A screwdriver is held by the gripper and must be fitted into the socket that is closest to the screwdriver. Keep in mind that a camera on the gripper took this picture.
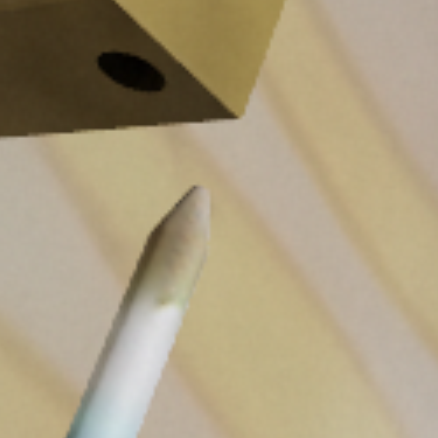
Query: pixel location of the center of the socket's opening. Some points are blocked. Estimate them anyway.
(131, 72)
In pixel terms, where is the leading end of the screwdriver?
(200, 188)
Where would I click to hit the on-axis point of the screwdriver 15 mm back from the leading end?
(147, 329)
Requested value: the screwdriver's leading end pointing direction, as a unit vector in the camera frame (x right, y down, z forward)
[0.35, -0.88, 0.33]
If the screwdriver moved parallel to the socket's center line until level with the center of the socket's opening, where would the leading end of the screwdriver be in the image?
(229, 109)
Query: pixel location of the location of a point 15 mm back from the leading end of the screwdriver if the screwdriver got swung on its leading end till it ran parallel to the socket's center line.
(146, 335)
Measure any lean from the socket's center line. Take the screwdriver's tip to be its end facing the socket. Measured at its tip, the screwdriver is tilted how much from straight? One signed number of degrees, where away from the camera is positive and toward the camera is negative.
+5.2°
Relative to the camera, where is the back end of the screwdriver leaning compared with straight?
Toward the camera
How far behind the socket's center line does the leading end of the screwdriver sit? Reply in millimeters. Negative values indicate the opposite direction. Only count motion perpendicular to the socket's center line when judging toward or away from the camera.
0.1
